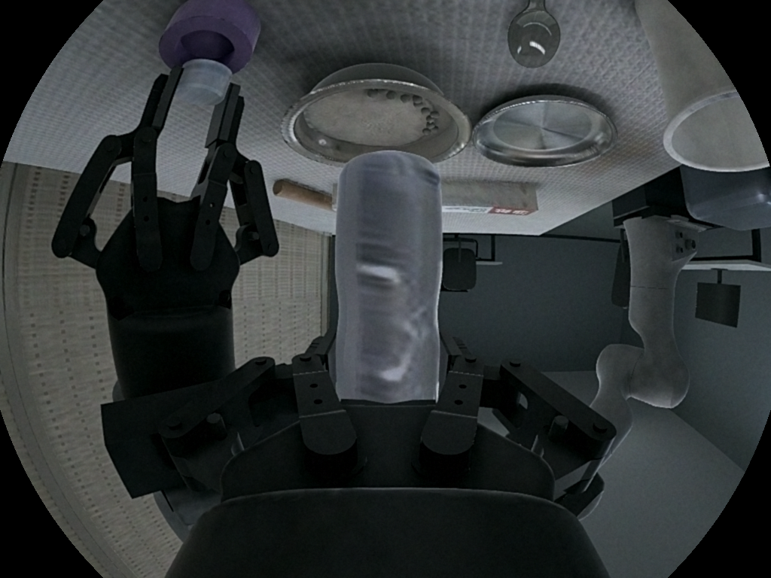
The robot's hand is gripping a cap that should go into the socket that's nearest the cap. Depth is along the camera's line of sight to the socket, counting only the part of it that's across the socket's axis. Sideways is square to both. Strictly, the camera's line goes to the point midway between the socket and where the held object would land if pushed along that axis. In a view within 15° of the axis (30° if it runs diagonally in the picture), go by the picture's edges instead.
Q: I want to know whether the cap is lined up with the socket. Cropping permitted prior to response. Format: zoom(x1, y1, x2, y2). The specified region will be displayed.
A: zoom(160, 0, 290, 130)
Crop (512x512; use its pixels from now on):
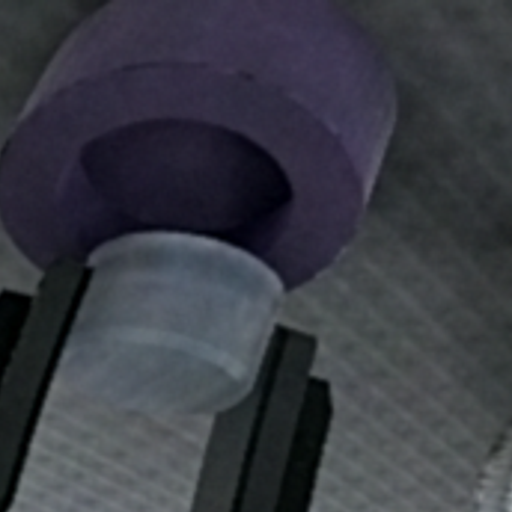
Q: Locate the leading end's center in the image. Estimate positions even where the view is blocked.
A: [185, 282]
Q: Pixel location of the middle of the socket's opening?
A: [173, 203]
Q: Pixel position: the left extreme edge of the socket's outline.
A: [57, 183]
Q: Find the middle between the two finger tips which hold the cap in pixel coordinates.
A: [155, 354]
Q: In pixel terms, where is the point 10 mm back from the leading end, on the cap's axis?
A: [163, 340]
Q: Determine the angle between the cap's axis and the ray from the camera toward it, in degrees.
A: 65
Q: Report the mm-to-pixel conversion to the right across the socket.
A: 6.7
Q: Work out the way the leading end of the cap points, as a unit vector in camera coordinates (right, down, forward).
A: [0.19, -0.96, -0.20]
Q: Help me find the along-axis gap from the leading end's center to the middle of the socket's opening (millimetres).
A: 3.4
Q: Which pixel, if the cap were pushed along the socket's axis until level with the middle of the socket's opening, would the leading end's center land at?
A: [191, 265]
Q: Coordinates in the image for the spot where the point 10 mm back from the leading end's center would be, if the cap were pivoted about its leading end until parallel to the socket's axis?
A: [167, 333]
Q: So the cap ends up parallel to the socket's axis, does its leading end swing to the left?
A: Yes
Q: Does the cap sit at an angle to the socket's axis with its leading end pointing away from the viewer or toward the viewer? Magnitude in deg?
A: 13° toward
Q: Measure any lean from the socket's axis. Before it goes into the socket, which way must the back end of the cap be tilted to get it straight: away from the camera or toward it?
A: The back end must be tilted 13° toward the camera.
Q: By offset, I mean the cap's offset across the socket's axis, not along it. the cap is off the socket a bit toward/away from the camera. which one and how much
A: away, 13.1 mm
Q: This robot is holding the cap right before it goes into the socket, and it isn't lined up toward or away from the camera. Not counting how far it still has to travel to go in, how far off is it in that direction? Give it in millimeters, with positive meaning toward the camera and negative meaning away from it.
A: -13.1 mm
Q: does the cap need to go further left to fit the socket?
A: yes
